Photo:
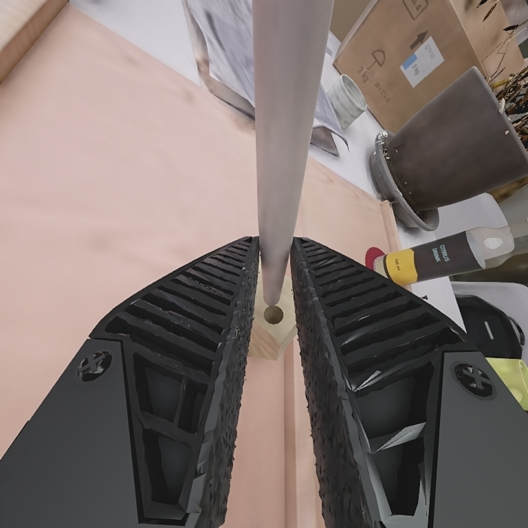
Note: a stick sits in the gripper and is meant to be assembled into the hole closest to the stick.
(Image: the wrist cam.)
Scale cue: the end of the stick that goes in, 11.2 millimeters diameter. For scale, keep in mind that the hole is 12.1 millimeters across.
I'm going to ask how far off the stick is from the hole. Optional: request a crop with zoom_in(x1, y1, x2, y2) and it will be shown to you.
zoom_in(220, 250, 320, 350)
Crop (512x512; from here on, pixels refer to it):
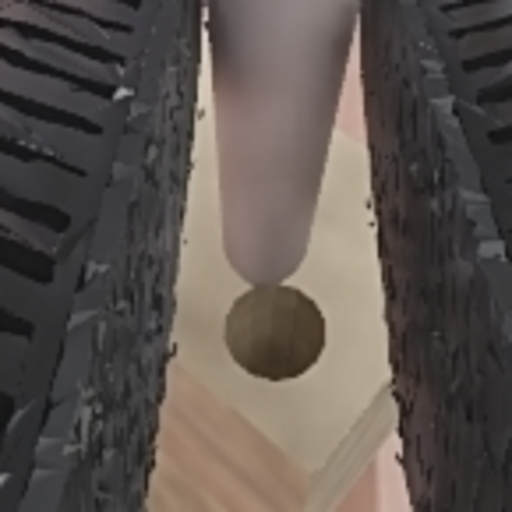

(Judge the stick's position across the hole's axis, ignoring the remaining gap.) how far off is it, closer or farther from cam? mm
farther, 2 mm

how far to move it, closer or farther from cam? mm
closer, 2 mm

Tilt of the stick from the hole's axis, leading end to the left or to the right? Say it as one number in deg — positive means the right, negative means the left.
0

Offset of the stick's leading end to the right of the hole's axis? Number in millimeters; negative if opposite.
-2
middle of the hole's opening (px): (275, 330)
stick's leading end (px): (263, 261)
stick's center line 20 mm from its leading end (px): (271, 162)
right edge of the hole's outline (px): (327, 336)
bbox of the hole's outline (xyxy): [224, 283, 326, 380]
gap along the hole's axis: 14 mm
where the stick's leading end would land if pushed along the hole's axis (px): (259, 315)
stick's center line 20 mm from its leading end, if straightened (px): (272, 161)
